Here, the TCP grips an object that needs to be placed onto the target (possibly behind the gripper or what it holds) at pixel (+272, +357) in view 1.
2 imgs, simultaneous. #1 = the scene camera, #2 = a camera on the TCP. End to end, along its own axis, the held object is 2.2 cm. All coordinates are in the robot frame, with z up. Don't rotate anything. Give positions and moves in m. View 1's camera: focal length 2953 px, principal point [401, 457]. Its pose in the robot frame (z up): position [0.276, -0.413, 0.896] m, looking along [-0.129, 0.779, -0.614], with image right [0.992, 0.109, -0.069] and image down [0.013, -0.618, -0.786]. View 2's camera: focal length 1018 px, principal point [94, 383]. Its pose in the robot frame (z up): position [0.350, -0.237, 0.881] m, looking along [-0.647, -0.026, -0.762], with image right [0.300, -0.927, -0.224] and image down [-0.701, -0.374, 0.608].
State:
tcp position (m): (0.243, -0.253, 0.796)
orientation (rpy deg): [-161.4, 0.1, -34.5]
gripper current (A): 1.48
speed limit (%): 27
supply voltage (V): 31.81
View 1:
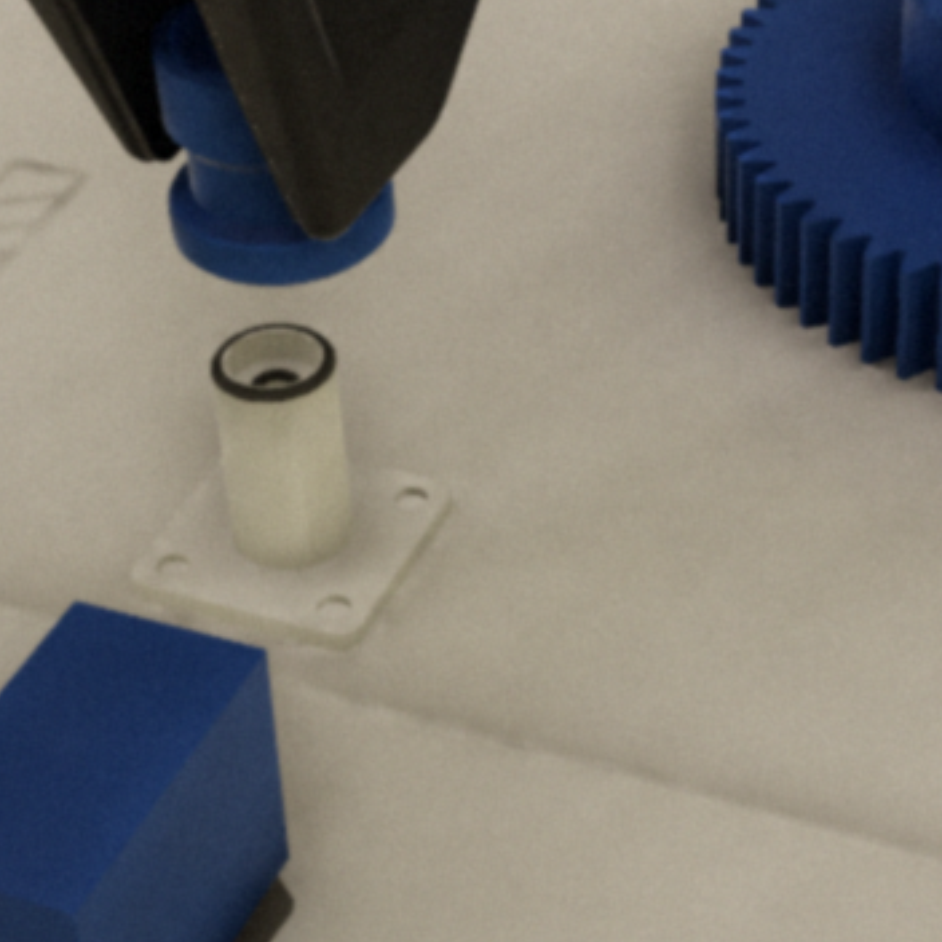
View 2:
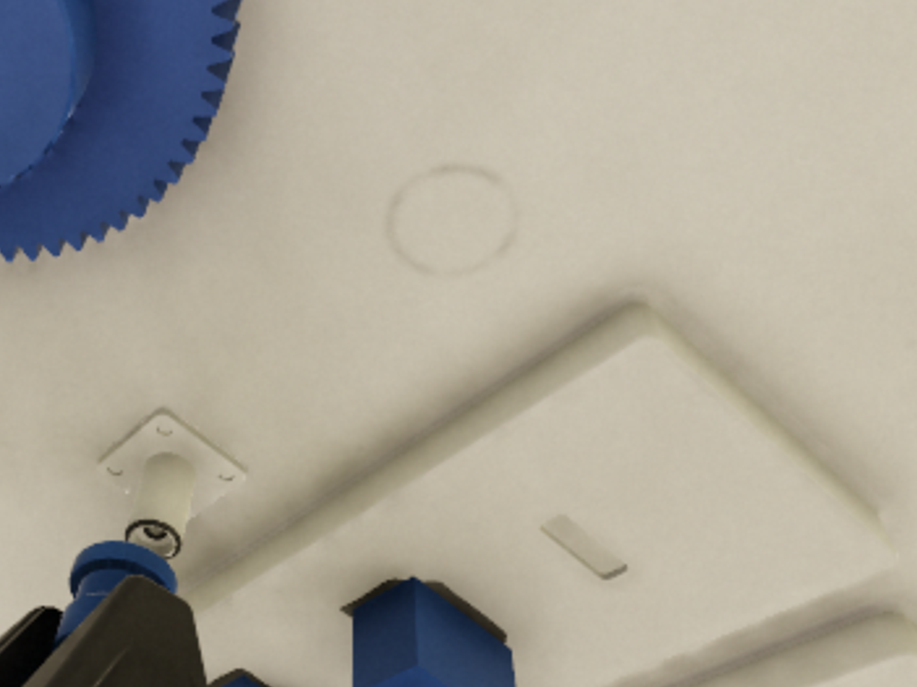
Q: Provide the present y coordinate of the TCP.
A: -0.253 m
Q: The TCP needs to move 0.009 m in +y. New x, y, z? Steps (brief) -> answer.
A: Now at (0.243, -0.253, 0.796)
Move by (0.000, 0.009, 0.000)
x: 0.243 + 0.000 = 0.243
y: -0.253 + 0.009 = -0.244
z: 0.796 + 0.000 = 0.796
=> (0.243, -0.244, 0.796)
